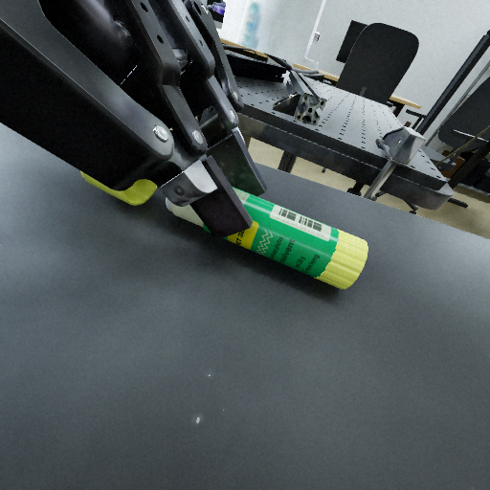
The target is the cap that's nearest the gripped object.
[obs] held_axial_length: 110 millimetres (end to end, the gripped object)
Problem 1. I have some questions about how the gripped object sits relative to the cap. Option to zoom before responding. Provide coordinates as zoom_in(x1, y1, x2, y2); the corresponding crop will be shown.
zoom_in(100, 130, 360, 390)
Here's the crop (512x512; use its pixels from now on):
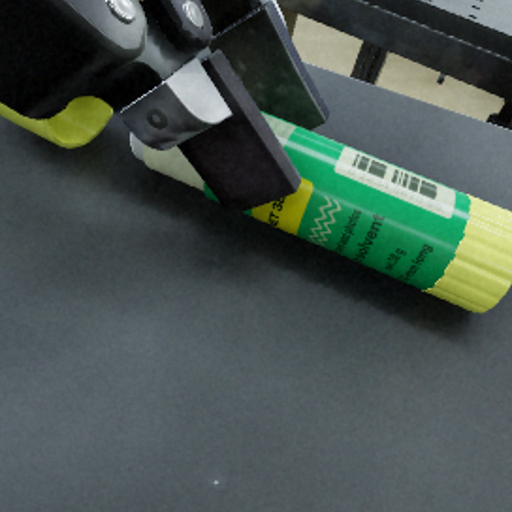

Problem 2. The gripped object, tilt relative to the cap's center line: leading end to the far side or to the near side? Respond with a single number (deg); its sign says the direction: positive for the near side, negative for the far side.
3

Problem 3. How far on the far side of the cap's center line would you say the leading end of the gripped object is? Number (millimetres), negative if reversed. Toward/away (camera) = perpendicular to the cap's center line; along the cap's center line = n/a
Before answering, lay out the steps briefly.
Leading end at [153, 121], cap at [84, 100]
Gap along the axis ≈ 18.9 mm
Pushed straight in, it lands at [101, 96]
Its miss has a component of 14.7 px to the far side
Scale that way ≈ 2.17 px/mm
Offset = 14.7 / 2.17 = 6.8 mm
So: 6.8

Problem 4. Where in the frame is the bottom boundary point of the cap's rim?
[65, 143]

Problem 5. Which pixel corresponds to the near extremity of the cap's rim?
[51, 85]

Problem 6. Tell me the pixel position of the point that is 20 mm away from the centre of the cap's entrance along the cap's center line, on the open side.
[140, 128]

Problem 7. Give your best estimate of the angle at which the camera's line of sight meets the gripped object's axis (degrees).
65

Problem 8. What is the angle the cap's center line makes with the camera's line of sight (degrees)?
53

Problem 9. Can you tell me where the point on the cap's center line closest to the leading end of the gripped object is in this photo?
[137, 126]

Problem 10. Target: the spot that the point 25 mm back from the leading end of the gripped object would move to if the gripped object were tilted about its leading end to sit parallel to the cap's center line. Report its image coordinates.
[224, 155]
